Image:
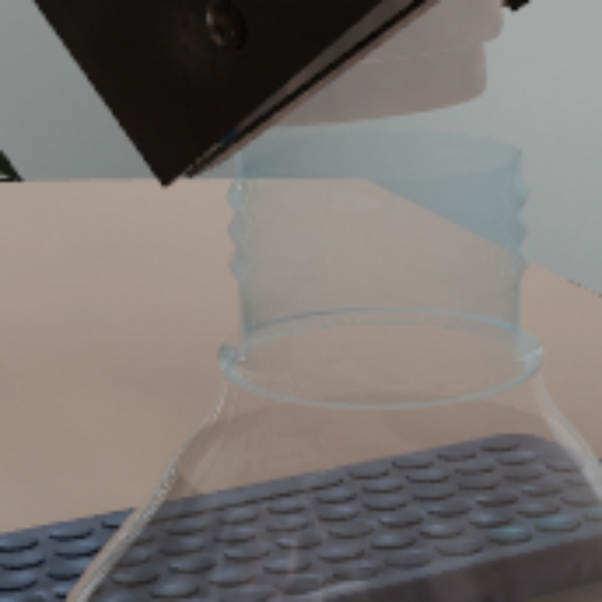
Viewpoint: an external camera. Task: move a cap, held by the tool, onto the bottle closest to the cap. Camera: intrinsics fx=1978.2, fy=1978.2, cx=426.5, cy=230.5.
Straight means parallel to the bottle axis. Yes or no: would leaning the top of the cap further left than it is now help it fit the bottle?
no
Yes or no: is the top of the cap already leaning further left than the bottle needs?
yes
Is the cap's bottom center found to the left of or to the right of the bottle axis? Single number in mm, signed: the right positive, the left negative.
-5.6
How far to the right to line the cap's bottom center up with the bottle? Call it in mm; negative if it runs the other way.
5.6
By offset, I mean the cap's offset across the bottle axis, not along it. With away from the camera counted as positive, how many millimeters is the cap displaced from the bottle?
-7.5 mm
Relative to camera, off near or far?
Near
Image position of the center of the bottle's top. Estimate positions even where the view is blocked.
(379, 177)
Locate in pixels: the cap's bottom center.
(313, 102)
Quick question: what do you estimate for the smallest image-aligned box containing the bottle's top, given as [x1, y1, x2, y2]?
[227, 151, 529, 207]
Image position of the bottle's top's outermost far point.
(376, 151)
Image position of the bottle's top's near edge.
(382, 208)
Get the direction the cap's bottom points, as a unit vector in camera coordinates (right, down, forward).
[0.06, 0.98, 0.19]
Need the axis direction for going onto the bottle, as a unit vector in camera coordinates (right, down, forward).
[0.01, 0.98, 0.21]
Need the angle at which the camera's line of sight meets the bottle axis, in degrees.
79
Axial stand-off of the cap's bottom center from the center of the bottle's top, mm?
7.9 mm
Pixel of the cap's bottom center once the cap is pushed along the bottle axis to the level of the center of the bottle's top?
(314, 194)
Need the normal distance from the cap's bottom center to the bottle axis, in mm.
9.3
